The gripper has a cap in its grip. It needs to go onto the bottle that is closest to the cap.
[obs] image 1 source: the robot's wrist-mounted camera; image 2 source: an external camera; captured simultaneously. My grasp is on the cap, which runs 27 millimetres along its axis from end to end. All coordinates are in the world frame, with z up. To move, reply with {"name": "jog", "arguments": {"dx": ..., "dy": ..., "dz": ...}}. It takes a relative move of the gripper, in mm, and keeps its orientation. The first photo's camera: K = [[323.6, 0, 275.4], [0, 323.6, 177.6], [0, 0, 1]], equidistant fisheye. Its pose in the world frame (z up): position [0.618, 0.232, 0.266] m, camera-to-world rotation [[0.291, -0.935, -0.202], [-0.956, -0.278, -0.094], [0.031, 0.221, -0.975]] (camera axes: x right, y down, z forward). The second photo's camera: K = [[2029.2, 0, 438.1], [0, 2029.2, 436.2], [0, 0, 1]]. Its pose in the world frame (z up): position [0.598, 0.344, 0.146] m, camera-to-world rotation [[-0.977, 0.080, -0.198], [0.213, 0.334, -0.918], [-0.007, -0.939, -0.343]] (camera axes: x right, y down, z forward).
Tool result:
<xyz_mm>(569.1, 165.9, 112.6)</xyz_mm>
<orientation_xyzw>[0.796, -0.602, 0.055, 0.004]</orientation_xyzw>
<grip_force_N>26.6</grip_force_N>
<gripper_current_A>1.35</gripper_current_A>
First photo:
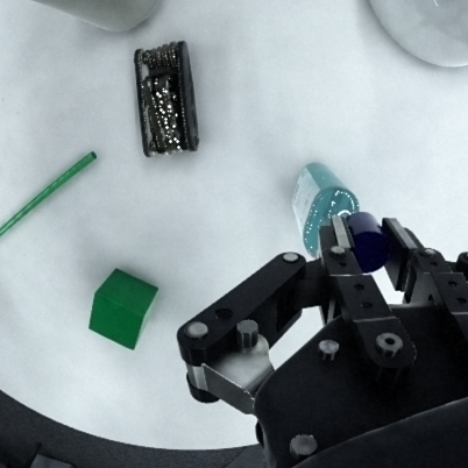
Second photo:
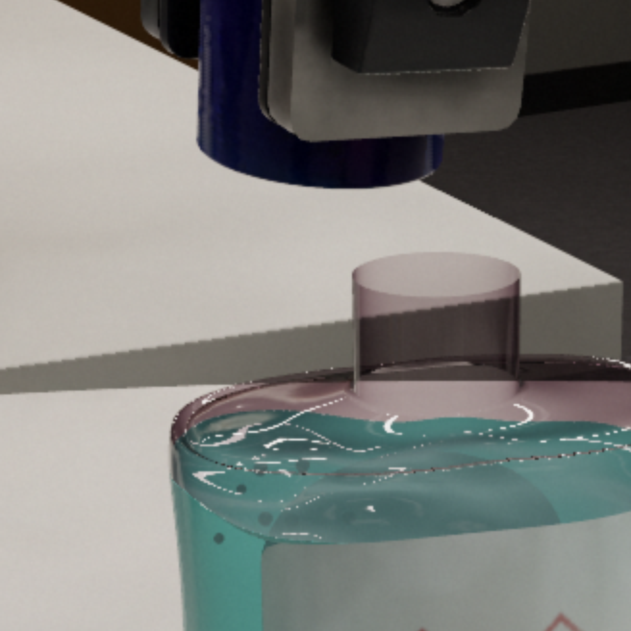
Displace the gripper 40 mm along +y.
{"name": "jog", "arguments": {"dx": 0.0, "dy": 40.0, "dz": 0.0}}
